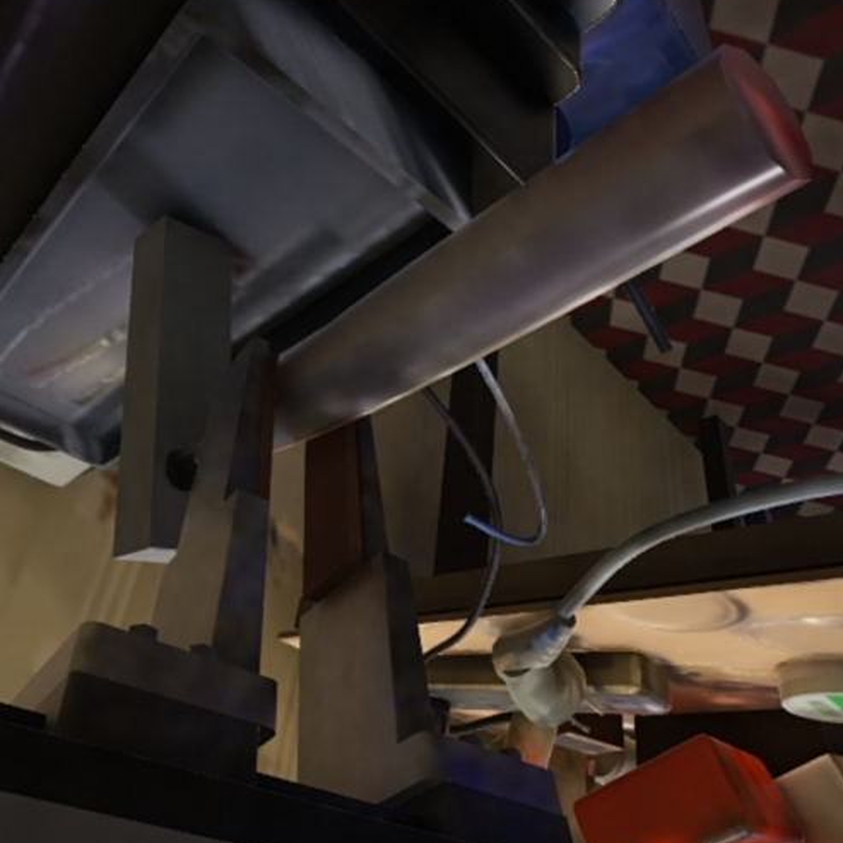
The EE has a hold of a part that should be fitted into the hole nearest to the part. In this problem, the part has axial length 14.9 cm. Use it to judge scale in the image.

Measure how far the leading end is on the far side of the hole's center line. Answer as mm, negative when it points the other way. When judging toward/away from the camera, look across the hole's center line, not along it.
+3

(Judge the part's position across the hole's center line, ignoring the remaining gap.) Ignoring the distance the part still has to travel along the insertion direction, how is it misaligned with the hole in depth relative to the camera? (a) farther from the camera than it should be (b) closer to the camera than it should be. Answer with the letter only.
a

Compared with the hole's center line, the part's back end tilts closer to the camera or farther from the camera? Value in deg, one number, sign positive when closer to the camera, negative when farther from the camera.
+9

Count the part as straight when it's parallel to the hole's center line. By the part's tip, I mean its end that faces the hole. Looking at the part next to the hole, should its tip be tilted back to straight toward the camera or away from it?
Its tip should be tilted back toward the camera.

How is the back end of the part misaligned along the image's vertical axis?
Tilted up

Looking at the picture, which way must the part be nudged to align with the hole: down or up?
Down

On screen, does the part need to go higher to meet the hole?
No
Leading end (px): (207, 456)
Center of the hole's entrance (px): (184, 468)
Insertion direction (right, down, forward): [-0.69, 0.32, 0.65]
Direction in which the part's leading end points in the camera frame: [-0.55, 0.36, 0.75]
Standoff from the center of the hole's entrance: 7 mm
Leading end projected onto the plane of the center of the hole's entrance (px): (192, 462)
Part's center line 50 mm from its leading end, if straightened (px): (339, 403)
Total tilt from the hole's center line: 10°
